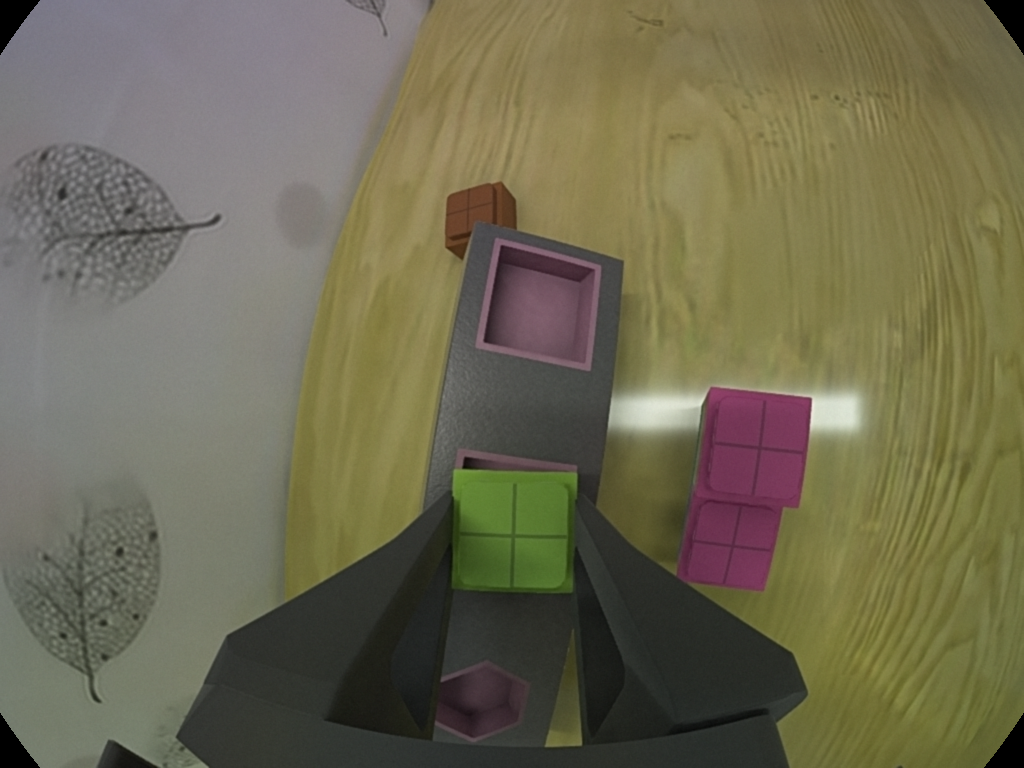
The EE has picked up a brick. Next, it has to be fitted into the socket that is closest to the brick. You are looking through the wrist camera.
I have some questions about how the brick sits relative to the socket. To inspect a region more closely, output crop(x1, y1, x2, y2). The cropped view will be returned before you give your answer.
crop(430, 430, 630, 630)
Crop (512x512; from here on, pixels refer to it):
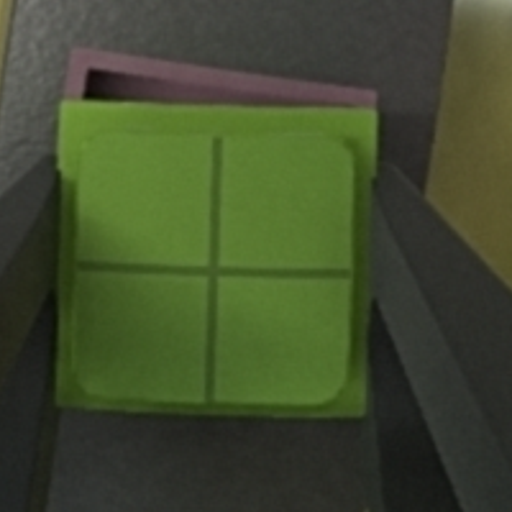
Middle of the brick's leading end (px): (216, 239)
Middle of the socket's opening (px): (206, 227)
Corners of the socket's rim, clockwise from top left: (87, 66), (359, 105), (316, 368), (44, 346)
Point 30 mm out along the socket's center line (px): (275, 286)
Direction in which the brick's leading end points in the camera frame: [0.02, 0.20, 0.98]
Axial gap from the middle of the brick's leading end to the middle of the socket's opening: 6.9 mm
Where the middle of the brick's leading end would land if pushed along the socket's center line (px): (203, 228)
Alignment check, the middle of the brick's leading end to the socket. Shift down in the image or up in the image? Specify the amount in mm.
Up, 0.1 mm
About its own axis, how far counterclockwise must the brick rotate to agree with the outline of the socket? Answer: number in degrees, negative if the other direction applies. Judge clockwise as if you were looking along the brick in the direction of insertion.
-7
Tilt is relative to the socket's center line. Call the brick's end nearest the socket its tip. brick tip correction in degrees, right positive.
-14
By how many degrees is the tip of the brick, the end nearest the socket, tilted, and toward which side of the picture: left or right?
14° to the right
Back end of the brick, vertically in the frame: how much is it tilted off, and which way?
5°, up
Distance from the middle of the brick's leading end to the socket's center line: 0.4 mm
